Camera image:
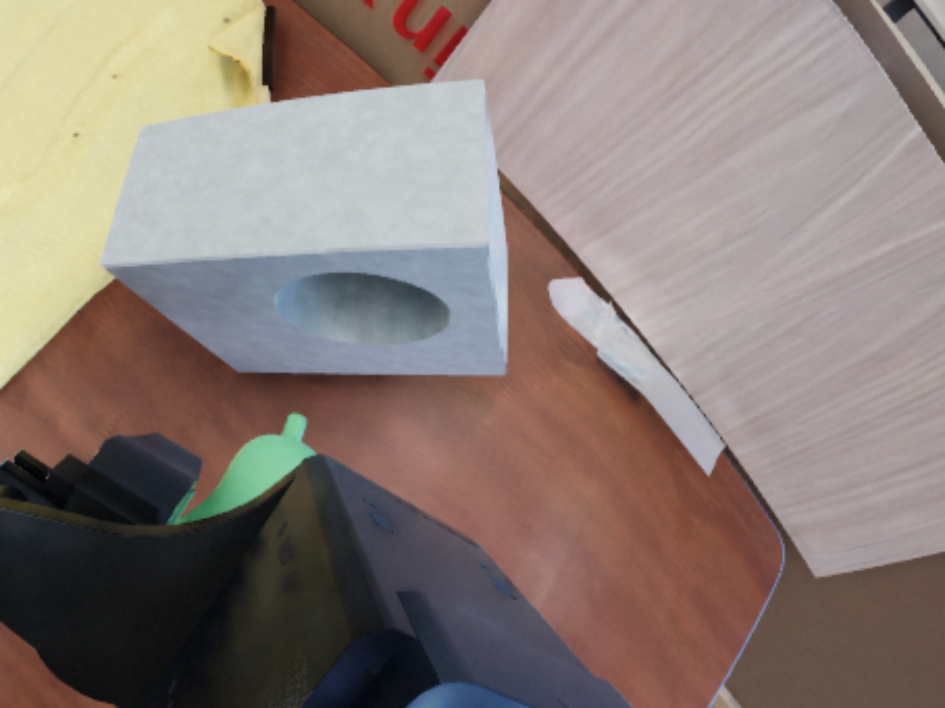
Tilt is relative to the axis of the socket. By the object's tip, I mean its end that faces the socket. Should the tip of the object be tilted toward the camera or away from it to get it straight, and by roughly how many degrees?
Toward the camera, 7°

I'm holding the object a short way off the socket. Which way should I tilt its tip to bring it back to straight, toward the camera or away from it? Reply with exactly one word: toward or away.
toward

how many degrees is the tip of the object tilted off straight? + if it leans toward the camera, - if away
-7°

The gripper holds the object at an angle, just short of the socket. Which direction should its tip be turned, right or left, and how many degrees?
Left, 10 degrees

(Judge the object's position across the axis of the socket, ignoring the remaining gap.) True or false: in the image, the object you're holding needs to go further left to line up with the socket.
False

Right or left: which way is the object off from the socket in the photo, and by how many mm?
Left, 11.3 mm

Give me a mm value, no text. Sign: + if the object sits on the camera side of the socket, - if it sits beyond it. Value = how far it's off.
-4.7

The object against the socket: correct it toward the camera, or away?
toward the camera

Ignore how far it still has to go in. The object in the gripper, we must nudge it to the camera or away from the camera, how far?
To the camera, 4.7 mm.
